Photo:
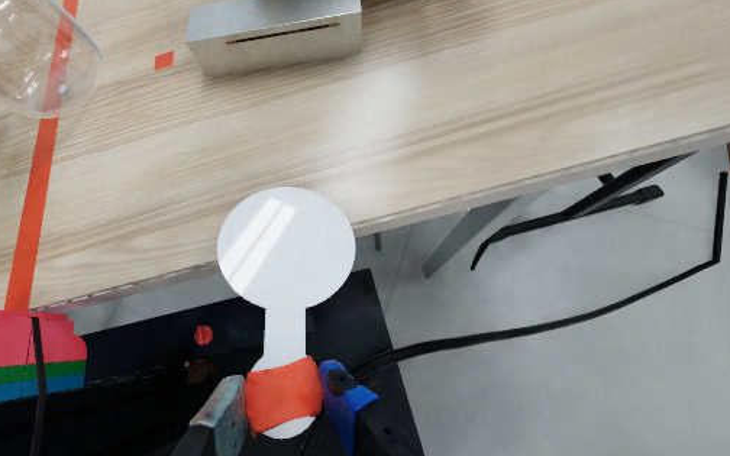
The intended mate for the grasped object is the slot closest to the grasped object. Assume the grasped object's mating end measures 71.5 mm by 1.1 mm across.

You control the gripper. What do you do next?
Swing the grasped object's back end 10.6 deg to the far side, pivoting on its leading end. Roll it 13.2 deg counterclockwise, as seen from its back end. Move the grasped object 7.6 mm left and 2.0 mm to the far side. Then push it straight in.
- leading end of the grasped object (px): (288, 187)
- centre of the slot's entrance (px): (280, 33)
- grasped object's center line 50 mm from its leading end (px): (286, 266)
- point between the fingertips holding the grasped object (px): (281, 360)
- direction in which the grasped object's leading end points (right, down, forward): [-0.01, -0.84, 0.54]
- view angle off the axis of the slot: 37.0 deg
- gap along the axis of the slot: 130.6 mm
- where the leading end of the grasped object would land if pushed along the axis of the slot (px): (291, 32)
